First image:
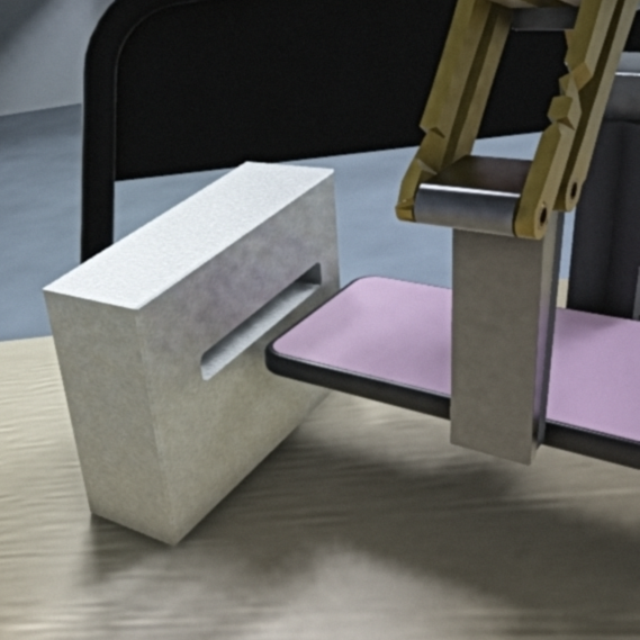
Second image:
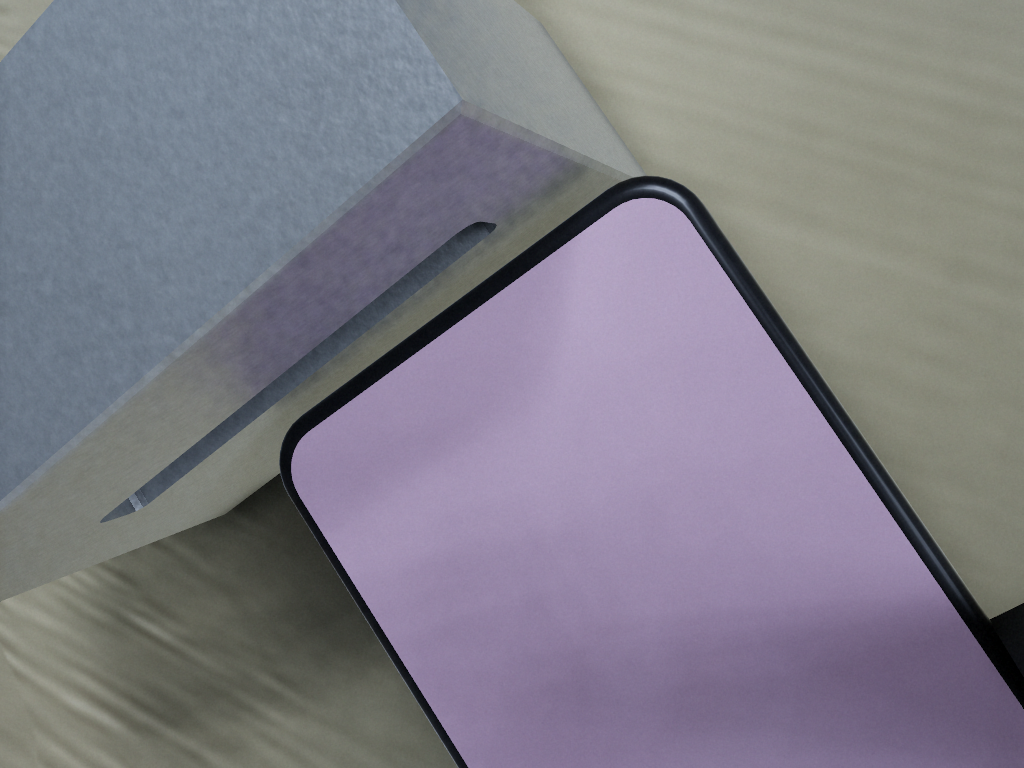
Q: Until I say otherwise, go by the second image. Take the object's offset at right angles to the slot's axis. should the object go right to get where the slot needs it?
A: no
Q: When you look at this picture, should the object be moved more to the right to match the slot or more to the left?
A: left
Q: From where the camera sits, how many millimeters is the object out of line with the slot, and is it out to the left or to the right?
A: 25.6 mm, to the right
